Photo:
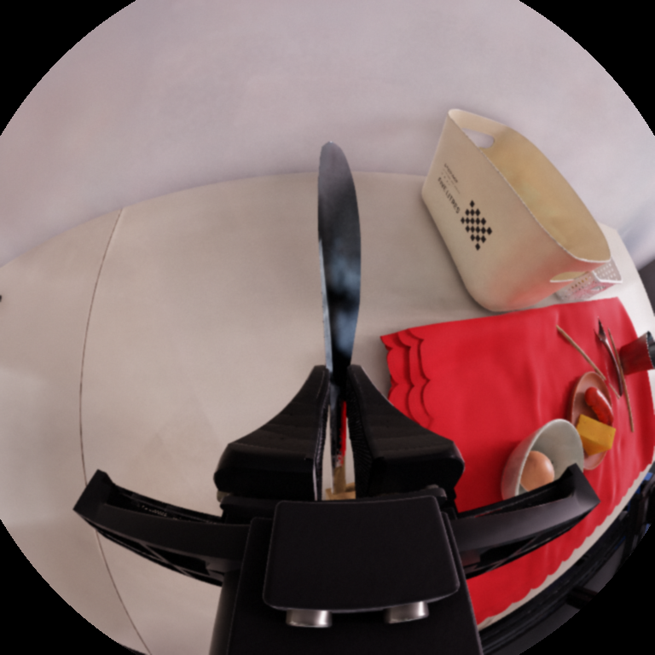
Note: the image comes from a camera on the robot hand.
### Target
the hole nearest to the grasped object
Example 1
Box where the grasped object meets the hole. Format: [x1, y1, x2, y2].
[290, 430, 390, 530]
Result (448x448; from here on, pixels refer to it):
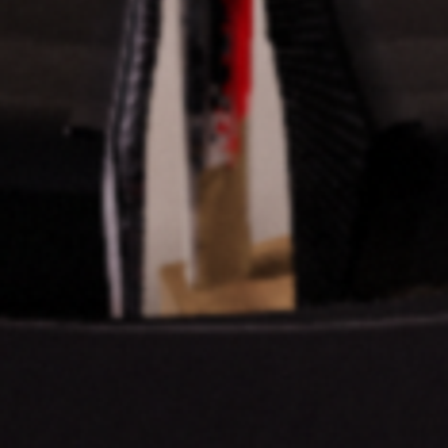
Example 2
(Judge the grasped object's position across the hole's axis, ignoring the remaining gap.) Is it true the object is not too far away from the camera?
Yes
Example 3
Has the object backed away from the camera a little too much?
No
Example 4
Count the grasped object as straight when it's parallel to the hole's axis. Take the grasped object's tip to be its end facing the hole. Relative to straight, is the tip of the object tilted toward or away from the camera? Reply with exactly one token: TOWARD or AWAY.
AWAY
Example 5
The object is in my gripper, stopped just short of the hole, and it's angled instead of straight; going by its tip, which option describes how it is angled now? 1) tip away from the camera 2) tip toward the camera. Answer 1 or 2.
1
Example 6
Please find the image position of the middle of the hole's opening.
[278, 263]
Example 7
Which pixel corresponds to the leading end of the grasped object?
[219, 281]
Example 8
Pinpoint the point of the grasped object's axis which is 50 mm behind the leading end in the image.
[218, 117]
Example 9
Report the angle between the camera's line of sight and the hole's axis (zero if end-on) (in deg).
47.3 degrees
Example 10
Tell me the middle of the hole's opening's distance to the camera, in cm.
21.9 cm
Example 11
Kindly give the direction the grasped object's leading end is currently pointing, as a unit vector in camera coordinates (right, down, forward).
[0.03, 0.90, 0.44]
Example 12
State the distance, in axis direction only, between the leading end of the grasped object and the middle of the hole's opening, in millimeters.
4 mm
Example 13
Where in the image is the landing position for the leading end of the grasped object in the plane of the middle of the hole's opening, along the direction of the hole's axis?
[219, 296]
